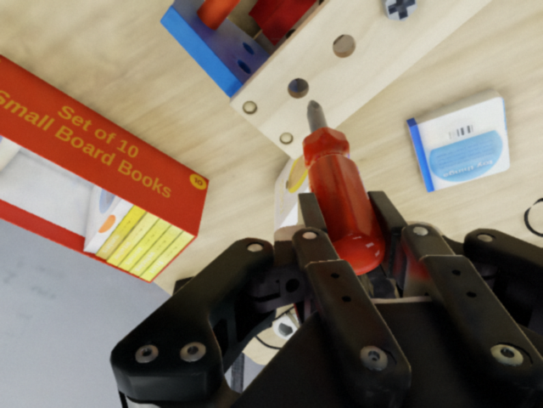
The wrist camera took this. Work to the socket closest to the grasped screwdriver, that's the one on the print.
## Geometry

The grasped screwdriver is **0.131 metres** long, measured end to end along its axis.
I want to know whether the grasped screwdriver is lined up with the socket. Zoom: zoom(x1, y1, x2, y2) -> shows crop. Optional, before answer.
zoom(260, 40, 360, 140)
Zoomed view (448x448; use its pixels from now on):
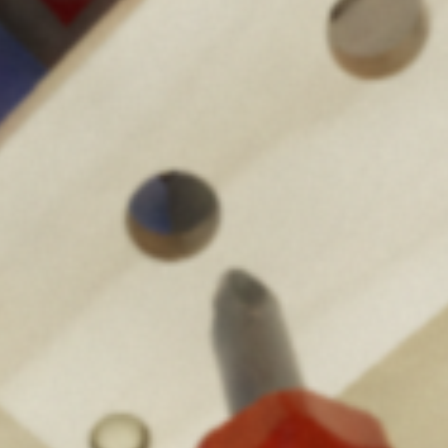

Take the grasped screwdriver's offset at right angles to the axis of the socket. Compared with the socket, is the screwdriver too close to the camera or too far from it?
Too close

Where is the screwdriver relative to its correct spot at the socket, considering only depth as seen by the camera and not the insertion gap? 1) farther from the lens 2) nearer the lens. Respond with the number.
2

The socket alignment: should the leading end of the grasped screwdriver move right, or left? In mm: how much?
Left, 7.8 mm

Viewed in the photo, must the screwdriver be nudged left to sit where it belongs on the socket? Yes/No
Yes

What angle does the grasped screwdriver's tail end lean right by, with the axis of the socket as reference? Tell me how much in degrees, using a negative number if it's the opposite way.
3

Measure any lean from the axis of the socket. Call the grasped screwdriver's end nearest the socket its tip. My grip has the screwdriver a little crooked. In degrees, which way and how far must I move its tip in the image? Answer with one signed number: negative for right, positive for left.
-3°
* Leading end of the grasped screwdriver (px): (234, 280)
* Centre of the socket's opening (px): (173, 217)
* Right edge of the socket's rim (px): (221, 210)
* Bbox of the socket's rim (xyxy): [126, 172, 221, 260]
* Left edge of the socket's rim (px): (126, 224)
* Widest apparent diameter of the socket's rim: 95 px
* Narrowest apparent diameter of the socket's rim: 88 px
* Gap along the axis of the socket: 30.0 mm
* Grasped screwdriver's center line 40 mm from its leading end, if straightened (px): (255, 432)
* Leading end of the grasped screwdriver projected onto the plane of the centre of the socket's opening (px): (221, 188)
